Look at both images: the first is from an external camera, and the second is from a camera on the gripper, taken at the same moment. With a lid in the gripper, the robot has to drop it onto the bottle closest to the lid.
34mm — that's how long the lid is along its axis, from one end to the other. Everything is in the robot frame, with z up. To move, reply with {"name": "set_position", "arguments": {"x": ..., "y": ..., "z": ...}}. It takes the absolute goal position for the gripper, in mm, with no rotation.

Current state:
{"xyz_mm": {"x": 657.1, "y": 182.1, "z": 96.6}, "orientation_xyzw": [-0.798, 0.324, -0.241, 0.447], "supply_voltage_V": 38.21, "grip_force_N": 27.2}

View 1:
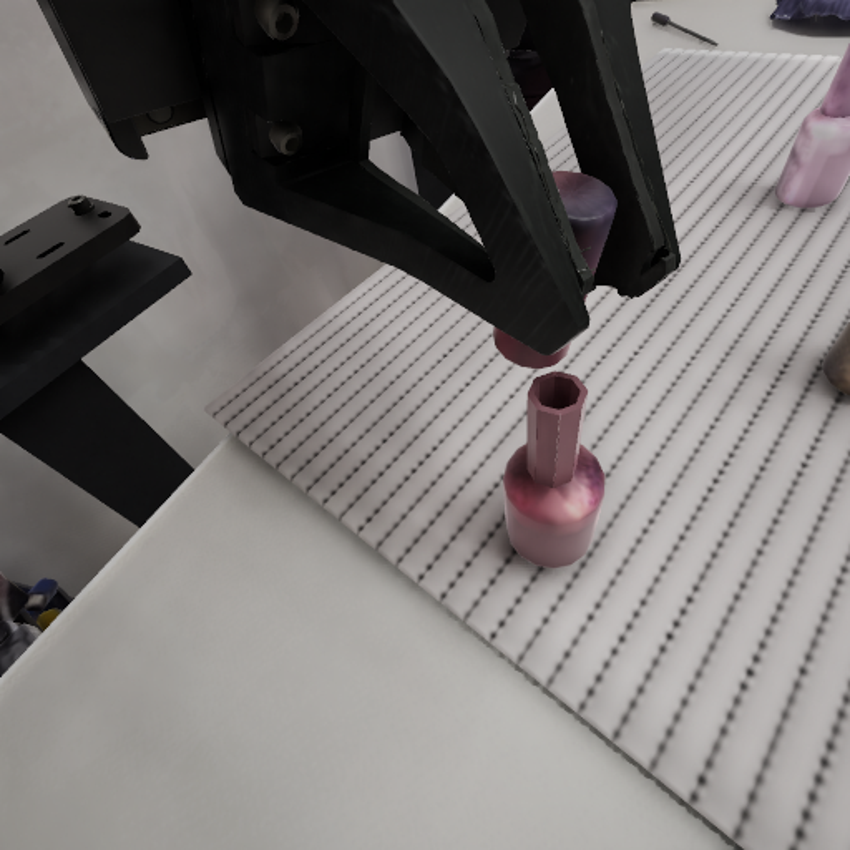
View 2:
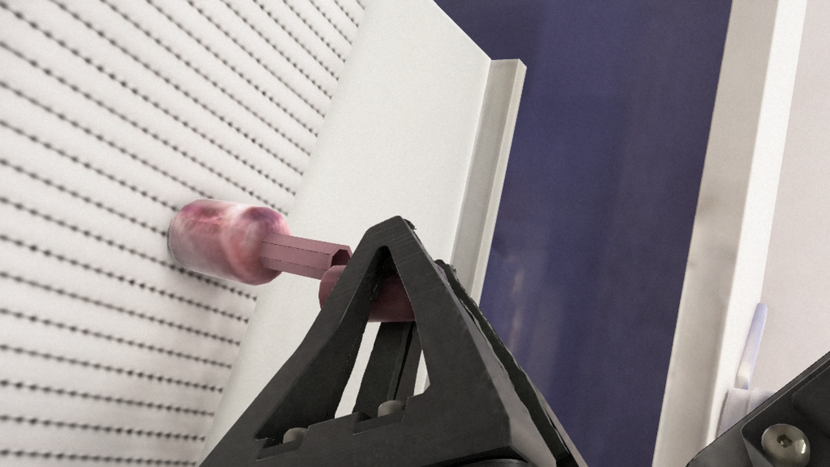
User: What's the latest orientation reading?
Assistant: [-0.798, 0.324, -0.241, 0.447]

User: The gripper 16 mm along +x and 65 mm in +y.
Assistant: {"name": "set_position", "arguments": {"x": 673.1, "y": 247.1, "z": 96.6}}
